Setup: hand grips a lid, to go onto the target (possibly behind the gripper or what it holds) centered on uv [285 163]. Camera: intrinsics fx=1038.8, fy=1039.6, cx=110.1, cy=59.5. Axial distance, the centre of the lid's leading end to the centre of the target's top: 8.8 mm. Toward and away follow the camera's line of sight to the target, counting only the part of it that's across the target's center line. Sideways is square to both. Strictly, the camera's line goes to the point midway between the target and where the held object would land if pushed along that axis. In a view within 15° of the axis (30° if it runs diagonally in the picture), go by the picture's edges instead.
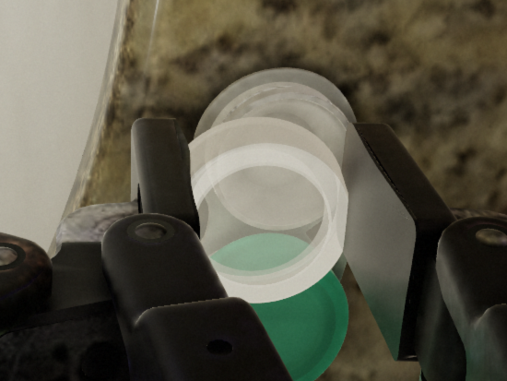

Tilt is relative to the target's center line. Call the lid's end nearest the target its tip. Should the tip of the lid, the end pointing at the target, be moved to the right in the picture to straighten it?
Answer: No

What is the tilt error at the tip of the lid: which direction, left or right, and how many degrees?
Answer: Right, 4.9°

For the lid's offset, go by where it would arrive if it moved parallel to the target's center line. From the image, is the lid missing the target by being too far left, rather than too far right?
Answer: Yes

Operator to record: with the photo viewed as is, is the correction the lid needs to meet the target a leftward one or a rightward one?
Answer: Rightward

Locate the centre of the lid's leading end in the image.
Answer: (252, 201)

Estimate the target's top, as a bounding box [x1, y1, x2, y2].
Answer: [211, 92, 357, 231]

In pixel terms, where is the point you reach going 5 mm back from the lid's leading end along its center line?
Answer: (257, 215)

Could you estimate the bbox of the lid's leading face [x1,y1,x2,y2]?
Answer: [160, 116, 344, 281]

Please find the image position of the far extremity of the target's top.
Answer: (319, 219)

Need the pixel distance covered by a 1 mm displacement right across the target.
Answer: 5.6

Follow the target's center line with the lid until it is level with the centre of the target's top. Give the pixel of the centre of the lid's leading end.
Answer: (240, 180)
